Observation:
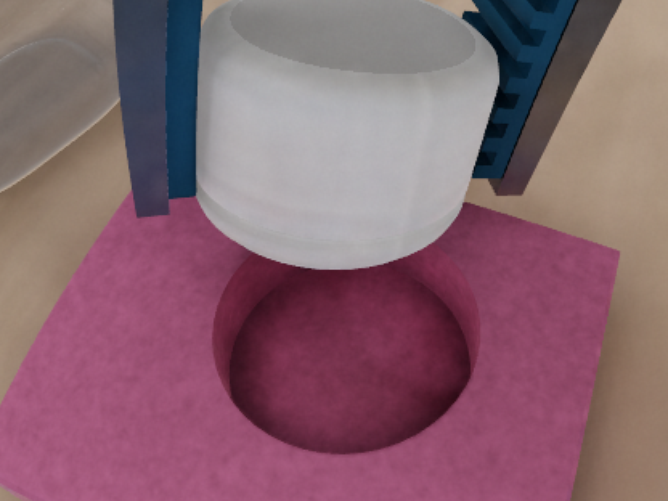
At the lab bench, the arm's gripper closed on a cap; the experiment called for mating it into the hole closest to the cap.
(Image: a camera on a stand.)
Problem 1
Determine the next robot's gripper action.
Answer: Tilt the cap's upper end 9° left and 13° to the near side, pivoting on its lower end. Move the cap 1 mm right and 11 mm to the near side. Then slide it straight in.

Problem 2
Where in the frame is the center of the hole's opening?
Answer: (345, 323)

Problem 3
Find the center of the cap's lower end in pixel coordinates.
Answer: (327, 190)

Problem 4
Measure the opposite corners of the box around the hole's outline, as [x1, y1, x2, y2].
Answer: [212, 217, 480, 453]

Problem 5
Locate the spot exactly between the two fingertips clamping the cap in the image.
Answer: (330, 148)

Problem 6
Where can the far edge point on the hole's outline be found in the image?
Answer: (337, 217)

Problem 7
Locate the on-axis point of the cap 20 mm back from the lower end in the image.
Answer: (351, 36)

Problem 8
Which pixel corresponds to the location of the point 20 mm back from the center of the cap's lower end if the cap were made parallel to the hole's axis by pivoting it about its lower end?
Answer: (323, 56)

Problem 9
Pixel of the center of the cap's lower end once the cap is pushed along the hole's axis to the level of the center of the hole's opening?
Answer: (331, 252)

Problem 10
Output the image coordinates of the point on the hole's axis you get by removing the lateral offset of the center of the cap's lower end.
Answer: (341, 265)
